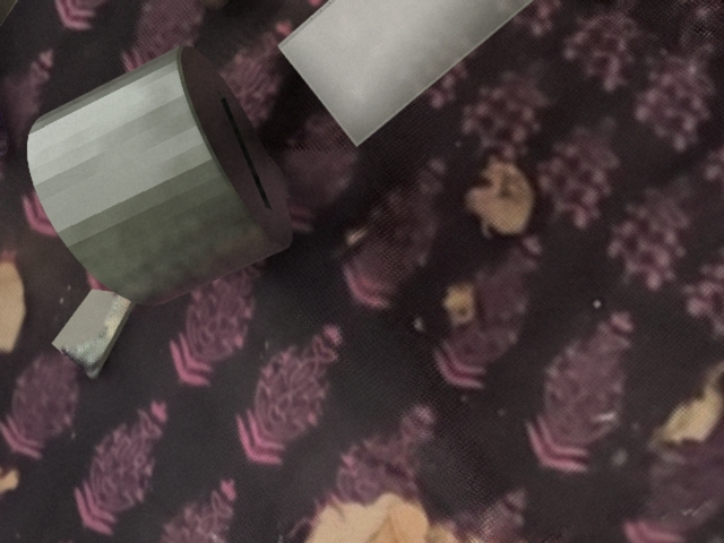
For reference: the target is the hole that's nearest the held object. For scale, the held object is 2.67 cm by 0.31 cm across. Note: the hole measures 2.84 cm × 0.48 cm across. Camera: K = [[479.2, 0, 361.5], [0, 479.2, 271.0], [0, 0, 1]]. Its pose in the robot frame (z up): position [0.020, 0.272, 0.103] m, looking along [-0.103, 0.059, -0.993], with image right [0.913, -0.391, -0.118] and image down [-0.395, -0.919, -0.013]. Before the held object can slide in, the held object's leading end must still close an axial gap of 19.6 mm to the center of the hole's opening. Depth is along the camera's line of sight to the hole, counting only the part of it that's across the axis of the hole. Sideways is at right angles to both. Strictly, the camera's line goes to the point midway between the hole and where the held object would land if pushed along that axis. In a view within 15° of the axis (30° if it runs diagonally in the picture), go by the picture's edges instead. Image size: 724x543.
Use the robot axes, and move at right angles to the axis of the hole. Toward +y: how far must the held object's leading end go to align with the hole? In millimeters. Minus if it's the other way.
-3

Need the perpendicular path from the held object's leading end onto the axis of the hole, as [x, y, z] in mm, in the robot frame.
[0.0, -3.5, -0.2]

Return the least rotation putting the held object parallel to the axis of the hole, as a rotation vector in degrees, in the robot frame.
[0, 1, -15]

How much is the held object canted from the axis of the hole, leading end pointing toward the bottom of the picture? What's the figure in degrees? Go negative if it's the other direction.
14

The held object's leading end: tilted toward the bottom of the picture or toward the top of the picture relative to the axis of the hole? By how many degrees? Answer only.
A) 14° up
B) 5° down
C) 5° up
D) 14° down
D

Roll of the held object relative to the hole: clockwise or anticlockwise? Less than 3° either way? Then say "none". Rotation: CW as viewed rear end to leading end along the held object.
anticlockwise

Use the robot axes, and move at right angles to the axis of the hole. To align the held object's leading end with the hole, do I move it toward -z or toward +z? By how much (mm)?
0 mm
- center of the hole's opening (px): (244, 150)
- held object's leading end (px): (318, 98)
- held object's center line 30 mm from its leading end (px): (427, 5)
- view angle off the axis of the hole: 78°
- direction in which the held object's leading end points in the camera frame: [-0.78, 0.62, 0.10]
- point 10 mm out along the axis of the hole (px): (285, 131)
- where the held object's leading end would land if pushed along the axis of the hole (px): (238, 136)
